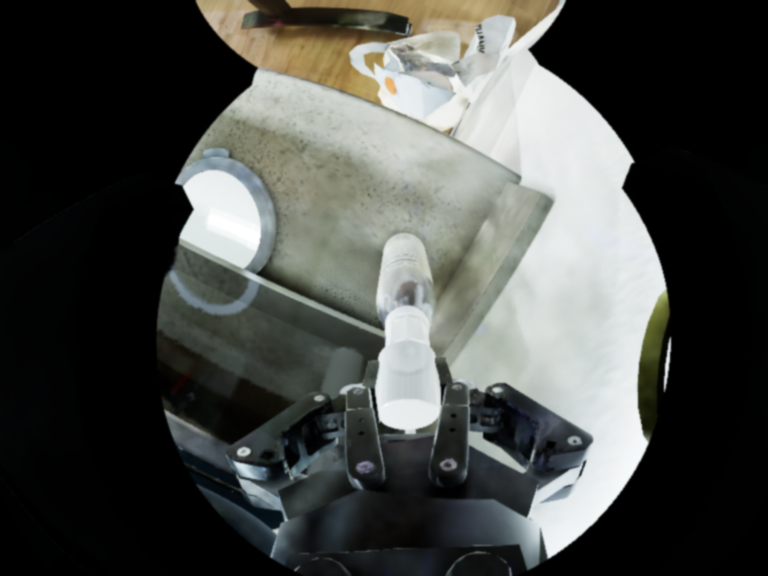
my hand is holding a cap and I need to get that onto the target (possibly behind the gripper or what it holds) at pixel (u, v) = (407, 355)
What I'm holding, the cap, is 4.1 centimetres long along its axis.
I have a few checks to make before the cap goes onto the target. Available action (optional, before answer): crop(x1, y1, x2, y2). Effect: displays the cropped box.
crop(350, 300, 470, 420)
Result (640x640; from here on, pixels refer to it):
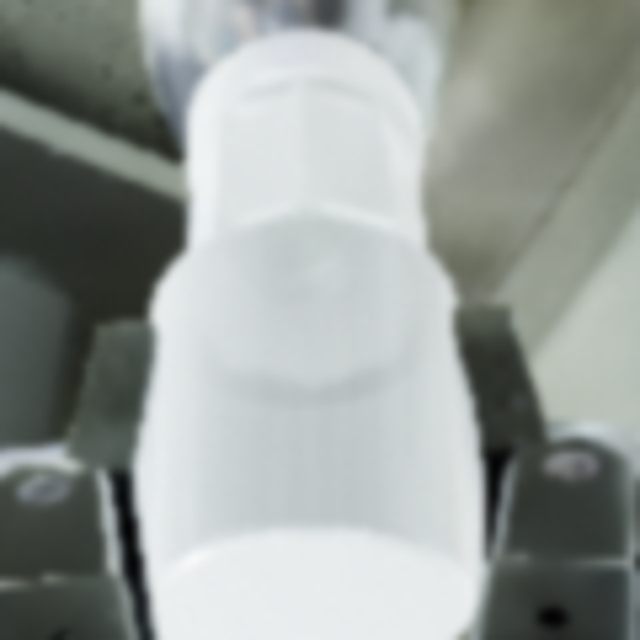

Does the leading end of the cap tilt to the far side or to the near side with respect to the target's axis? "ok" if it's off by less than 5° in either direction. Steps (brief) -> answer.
If it were straight, the cap would be seen about 39° from end-on
It's seen about 49° from end-on
Its back end leans 49 - 39 = 10° to the far side, so its leading end points to the near side
Final answer: Near side

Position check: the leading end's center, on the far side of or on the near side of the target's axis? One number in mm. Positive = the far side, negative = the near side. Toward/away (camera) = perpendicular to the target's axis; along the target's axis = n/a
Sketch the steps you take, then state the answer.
Leading end at [304, 320], target at [307, 297]
Gap along the axis ≈ 6.6 mm
Pushed straight on, it lands at [303, 286]
Its miss has a component of 10.6 px to the near side
Scale that way ≈ 6.49 px/mm
Offset = 10.6 / 6.49 = 1.6 mm
Final answer: -1.6

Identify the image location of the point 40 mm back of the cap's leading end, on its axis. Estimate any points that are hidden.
[312, 611]

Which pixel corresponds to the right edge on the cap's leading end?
[456, 313]

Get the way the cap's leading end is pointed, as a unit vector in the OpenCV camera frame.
[0.03, -0.57, 0.82]

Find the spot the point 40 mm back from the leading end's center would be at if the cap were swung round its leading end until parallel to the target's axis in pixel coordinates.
[309, 571]

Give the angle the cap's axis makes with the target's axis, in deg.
10°
